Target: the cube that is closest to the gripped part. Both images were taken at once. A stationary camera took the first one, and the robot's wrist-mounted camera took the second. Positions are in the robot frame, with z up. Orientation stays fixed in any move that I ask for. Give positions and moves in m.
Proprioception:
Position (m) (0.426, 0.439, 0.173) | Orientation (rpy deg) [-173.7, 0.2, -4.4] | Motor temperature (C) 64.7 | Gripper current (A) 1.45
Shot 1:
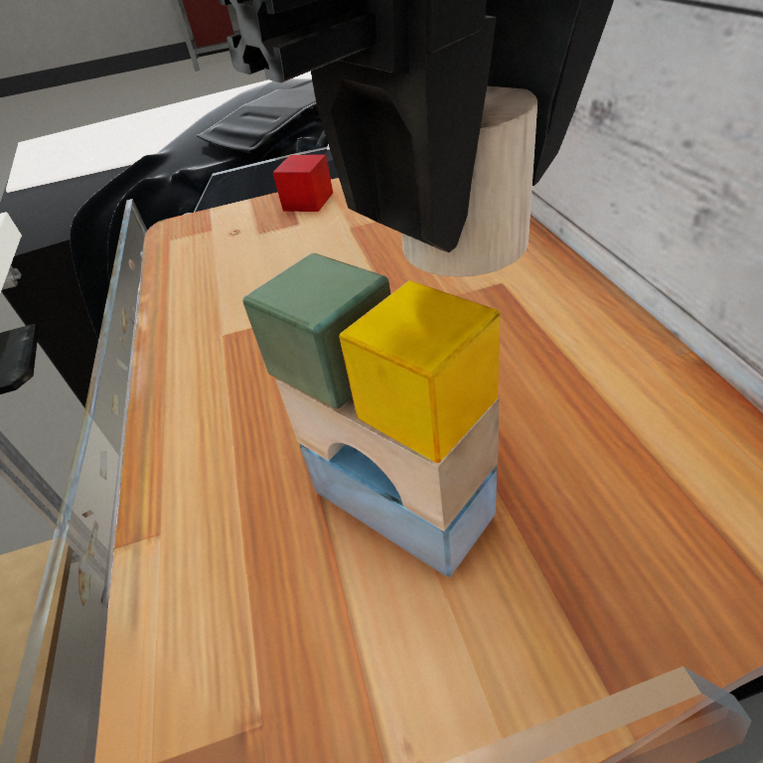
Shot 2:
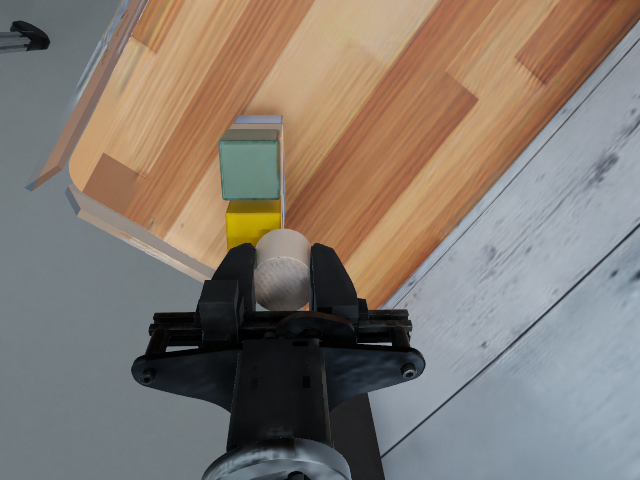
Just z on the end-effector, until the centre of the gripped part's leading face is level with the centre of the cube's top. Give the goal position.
(0.426, 0.439, 0.160)

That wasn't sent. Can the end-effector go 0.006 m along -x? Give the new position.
(0.420, 0.439, 0.173)

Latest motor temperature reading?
64.7 C
